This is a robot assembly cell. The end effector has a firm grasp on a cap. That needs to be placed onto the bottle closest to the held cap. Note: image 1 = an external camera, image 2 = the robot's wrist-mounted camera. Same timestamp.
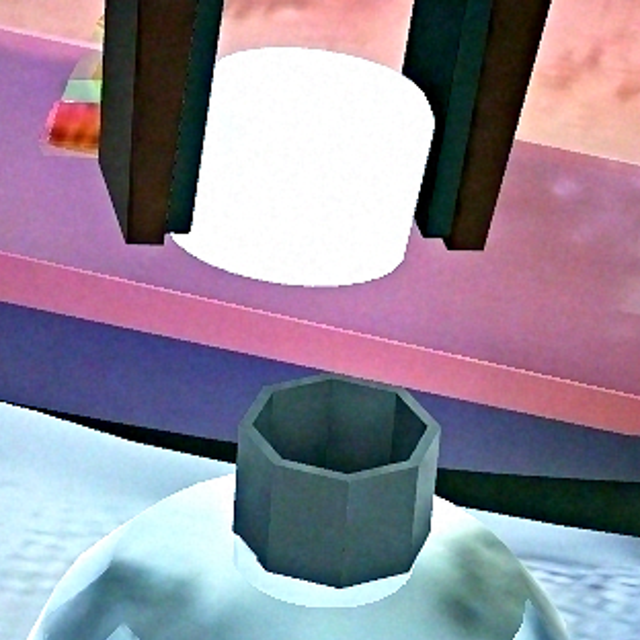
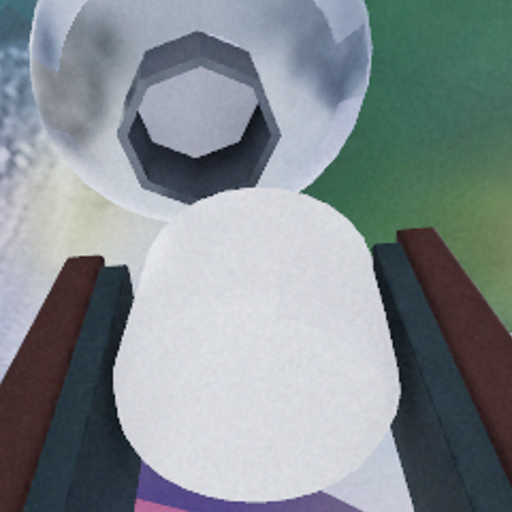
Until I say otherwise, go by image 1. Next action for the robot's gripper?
Swing the cap's rear end 4° left and 6° toward the camera, pivoting on its leading end. Move the cap 7.8 mm right and 10.8 mm toward the camera. Then slide it straight on.
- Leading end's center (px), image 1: (286, 234)
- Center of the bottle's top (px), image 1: (339, 425)
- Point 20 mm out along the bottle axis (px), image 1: (351, 277)
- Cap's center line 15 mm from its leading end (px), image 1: (303, 115)
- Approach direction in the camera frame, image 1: [-0.07, 0.84, 0.54]
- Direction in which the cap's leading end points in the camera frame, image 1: [-0.14, 0.89, 0.44]
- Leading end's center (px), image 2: (257, 284)
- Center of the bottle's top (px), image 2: (200, 134)
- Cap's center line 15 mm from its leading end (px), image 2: (263, 389)
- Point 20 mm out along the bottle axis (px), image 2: (206, 204)
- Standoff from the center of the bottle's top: 18.8 mm
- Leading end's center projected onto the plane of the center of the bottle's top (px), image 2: (242, 206)
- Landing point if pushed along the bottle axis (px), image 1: (276, 372)
